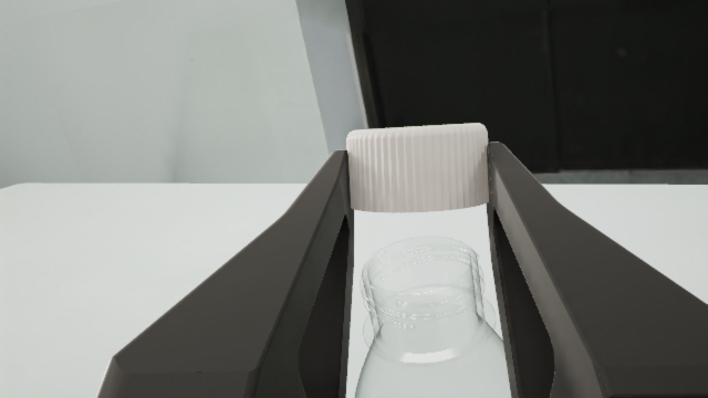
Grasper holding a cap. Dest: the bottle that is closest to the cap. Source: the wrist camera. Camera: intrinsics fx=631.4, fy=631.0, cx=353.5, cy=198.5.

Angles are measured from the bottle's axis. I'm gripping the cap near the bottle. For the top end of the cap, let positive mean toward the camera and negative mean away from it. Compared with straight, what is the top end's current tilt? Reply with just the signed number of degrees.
-17
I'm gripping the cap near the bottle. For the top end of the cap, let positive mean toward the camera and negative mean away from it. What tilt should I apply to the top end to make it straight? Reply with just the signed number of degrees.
17
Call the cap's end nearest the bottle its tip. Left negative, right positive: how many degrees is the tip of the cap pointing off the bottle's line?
-7°
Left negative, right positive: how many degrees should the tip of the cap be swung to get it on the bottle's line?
7°
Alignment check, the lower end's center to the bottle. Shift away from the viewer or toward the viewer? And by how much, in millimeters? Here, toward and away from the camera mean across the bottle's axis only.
away, 0.4 mm
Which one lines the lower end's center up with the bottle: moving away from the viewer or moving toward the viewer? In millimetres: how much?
away, 0.4 mm
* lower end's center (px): [419, 202]
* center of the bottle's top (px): [418, 263]
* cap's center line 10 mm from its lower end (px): [417, 158]
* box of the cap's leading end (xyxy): [349, 193, 490, 212]
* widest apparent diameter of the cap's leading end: 141 px
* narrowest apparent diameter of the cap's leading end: 18 px
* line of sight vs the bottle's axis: 60°
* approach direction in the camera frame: [0.18, 0.90, 0.39]
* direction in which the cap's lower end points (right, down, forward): [0.06, 0.99, 0.12]
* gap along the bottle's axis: 15.6 mm
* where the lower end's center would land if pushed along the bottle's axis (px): [428, 262]
